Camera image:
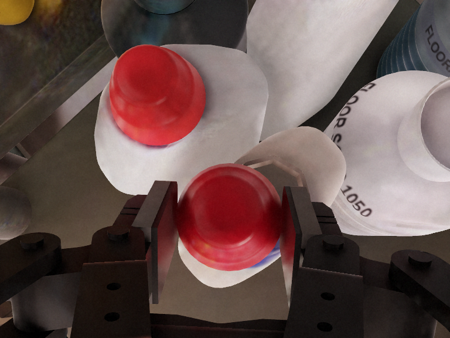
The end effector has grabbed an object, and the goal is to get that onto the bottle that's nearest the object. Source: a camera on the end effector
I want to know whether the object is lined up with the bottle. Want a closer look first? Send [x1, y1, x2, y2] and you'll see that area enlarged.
[110, 78, 370, 338]
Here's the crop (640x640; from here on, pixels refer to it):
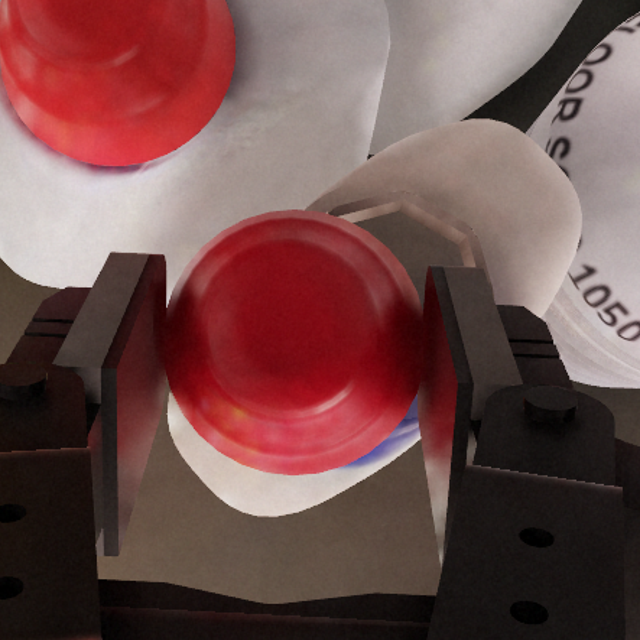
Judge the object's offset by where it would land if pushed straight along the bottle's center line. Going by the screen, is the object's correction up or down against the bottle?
The correction is up on the screen.
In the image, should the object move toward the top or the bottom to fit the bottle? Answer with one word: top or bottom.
top
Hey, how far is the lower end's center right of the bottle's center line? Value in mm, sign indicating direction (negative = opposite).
-13.1
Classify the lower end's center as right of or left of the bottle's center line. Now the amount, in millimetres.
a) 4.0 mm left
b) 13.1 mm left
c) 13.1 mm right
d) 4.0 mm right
b
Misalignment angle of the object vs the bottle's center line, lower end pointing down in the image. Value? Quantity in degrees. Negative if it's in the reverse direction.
1
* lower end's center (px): (294, 340)
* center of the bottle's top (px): (391, 292)
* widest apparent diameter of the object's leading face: 265 px
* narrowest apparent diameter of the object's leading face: 261 px
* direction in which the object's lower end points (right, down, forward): [0.04, 0.14, 0.99]
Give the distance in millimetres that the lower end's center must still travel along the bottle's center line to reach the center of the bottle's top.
Unclear when looking along the axis: roughly 0 to 18 mm. A look from the side would help.
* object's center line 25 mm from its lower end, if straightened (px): (288, 333)
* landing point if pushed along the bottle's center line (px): (294, 341)
